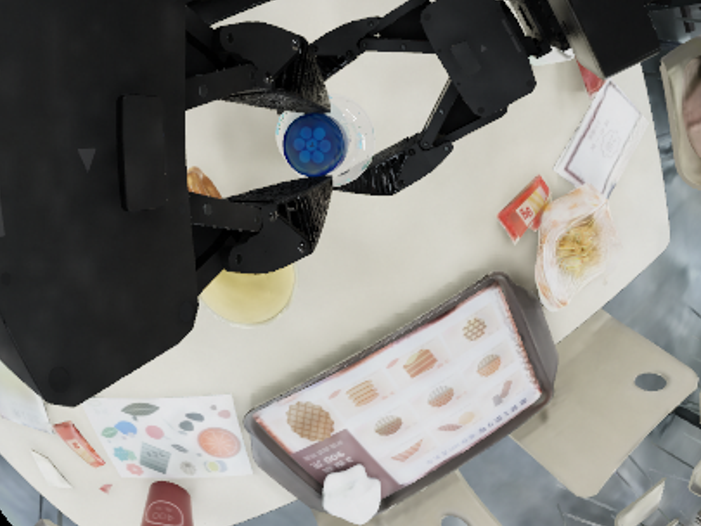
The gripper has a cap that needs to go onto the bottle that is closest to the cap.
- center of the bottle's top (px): (339, 143)
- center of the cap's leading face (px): (318, 144)
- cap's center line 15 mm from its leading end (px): (312, 145)
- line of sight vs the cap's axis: 11°
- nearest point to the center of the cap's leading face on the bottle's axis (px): (343, 144)
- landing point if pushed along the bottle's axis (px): (315, 143)
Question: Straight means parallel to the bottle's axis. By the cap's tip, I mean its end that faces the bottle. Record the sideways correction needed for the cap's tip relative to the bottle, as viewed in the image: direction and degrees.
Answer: Left, 18°
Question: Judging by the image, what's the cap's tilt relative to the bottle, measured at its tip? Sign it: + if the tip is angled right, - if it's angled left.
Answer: 18°
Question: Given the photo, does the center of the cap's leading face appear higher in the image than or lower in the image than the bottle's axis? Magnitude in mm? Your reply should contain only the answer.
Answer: higher, 0.6 mm
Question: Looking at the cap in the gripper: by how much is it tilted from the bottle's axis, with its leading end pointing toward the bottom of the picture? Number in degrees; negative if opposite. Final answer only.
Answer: +3
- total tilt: 18°
